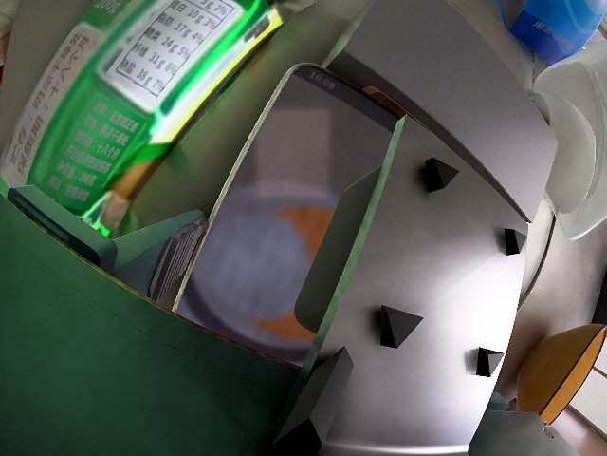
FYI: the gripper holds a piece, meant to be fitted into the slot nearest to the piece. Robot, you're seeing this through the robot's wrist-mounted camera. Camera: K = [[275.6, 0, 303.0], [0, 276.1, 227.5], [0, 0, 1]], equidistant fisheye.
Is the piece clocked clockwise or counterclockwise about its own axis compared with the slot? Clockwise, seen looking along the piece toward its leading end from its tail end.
Counterclockwise

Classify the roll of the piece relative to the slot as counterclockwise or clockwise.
Counterclockwise

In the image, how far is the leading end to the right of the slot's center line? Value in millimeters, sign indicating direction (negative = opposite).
-32

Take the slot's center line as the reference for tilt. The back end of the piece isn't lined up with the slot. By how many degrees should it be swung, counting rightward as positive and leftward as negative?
+2°

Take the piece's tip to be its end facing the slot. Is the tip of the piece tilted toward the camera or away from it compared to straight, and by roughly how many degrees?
Toward the camera, 6°

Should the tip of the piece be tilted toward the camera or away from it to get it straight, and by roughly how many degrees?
Away from the camera, 6°

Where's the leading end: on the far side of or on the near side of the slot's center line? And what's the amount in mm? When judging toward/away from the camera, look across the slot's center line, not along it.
Near side, 14 mm

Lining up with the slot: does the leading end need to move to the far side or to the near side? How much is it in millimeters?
Far side, 14 mm

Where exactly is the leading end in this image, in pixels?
(378, 103)

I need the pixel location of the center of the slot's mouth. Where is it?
(438, 148)

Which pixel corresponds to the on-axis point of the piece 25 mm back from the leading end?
(349, 153)

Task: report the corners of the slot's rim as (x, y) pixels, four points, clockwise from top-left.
(363, 98), (378, 90), (494, 194), (475, 190)

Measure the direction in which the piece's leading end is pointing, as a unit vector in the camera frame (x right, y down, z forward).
[0.49, -0.84, -0.22]

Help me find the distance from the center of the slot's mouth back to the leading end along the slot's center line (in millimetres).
0 mm

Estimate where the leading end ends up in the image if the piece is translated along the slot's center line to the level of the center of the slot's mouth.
(378, 102)

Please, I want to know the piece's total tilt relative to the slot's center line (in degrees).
7°
